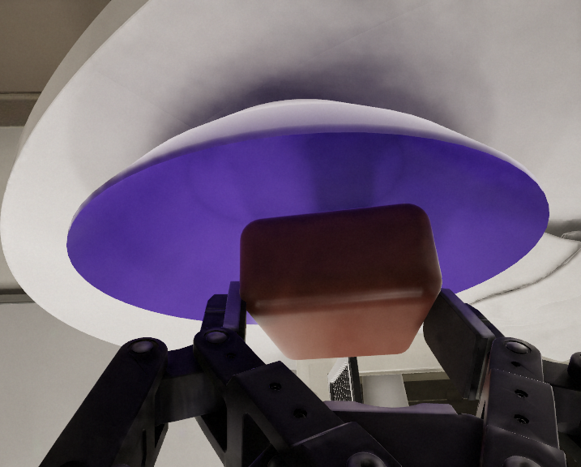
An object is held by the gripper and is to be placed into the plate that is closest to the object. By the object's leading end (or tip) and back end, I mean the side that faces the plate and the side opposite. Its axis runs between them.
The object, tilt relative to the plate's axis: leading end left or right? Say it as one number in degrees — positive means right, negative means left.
+1
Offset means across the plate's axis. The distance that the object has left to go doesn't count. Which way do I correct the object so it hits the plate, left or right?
left
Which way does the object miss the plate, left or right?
right
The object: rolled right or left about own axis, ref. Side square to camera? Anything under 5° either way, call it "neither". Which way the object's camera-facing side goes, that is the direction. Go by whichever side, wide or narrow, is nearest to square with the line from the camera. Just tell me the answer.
neither
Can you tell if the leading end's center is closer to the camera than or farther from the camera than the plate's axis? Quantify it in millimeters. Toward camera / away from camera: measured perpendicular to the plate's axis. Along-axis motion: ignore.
closer, 10.9 mm
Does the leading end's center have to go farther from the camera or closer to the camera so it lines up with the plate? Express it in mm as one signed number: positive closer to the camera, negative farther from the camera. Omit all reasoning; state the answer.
-10.9
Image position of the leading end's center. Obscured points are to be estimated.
(335, 258)
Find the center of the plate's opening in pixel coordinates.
(301, 268)
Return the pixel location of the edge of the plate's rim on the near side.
(275, 135)
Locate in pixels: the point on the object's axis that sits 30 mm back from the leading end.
(342, 326)
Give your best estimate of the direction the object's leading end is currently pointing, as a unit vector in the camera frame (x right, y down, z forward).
[-0.03, -0.90, 0.44]
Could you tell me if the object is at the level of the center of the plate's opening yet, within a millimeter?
yes
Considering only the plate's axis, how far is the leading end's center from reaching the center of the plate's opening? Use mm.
0.8 mm
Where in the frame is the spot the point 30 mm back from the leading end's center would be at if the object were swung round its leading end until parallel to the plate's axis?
(343, 326)
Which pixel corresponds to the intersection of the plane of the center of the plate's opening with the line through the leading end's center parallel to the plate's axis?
(335, 256)
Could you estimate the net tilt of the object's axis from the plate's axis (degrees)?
1°
